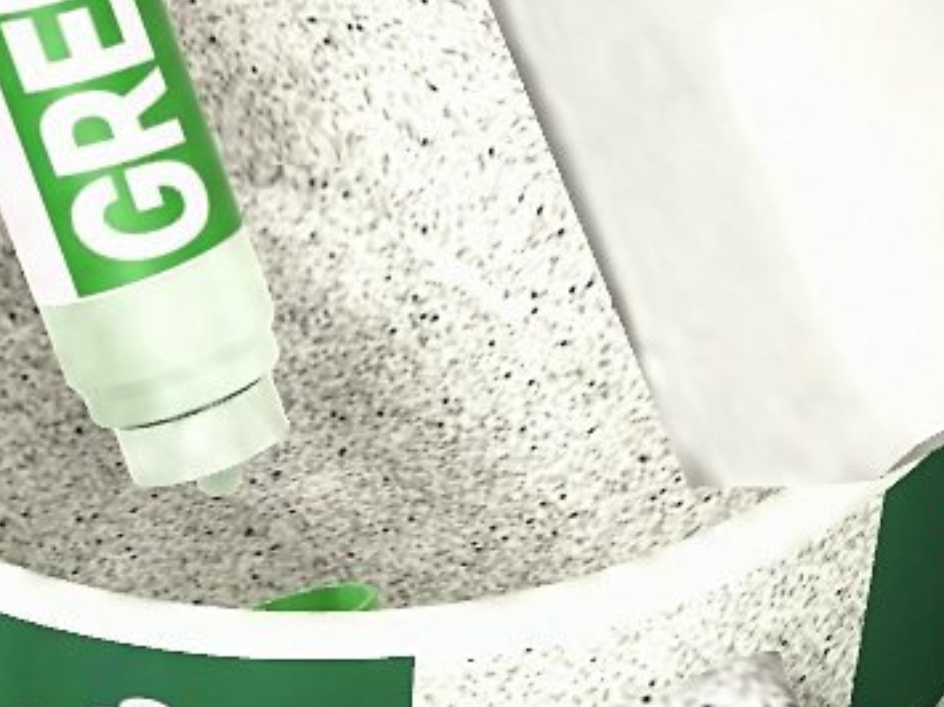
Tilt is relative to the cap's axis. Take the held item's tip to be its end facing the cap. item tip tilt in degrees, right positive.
2.8

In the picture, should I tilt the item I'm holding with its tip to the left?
Yes

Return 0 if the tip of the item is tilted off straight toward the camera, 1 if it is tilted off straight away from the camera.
1

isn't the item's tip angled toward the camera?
no

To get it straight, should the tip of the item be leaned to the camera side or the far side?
Lean it 2.2° to the camera side.

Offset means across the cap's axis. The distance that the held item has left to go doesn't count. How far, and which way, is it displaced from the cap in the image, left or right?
1.5 mm left
